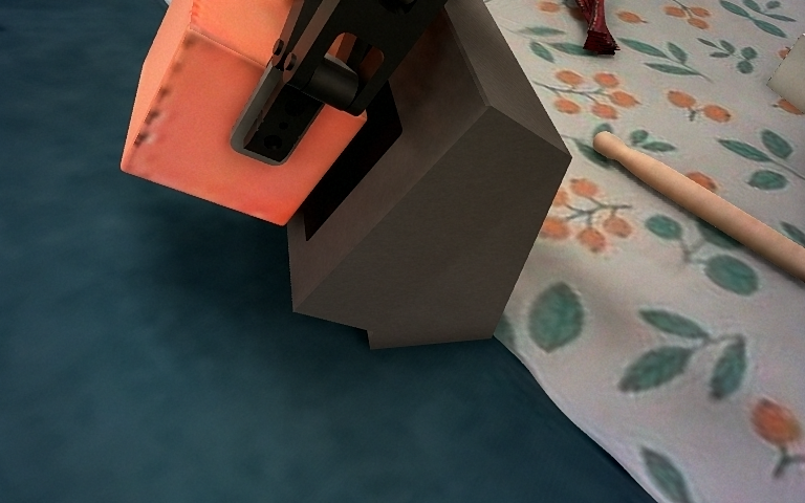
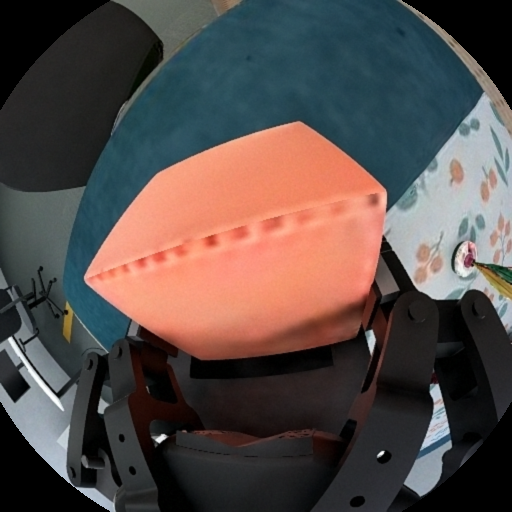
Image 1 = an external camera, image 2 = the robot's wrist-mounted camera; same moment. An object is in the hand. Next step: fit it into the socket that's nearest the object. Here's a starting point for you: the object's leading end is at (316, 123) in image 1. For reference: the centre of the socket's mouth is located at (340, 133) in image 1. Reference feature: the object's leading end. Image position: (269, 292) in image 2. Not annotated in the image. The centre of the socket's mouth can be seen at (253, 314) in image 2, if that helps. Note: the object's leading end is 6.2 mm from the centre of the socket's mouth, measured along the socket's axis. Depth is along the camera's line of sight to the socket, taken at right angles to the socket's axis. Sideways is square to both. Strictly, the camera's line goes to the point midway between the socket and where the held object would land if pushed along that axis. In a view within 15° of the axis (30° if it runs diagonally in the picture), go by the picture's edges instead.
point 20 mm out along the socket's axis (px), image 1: (300, 113)
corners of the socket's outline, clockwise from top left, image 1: (372, 27), (403, 132), (306, 243), (295, 133)
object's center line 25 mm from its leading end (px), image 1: (265, 99)
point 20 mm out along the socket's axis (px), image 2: (239, 296)
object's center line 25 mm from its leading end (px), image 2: (253, 262)
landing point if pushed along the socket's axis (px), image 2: (272, 298)
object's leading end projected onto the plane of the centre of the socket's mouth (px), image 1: (328, 129)
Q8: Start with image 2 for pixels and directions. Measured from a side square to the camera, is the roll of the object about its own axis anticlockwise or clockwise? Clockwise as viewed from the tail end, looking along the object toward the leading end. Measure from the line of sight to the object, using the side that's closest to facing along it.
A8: clockwise
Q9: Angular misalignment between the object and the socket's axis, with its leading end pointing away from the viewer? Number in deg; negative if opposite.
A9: 0
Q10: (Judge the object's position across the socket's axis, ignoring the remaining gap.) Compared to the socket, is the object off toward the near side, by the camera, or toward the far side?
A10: Toward the far side, 1.8 mm.
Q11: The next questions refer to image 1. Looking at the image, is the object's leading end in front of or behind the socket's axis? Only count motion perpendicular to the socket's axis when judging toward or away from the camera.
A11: behind
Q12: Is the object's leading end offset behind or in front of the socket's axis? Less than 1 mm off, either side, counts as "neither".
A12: behind
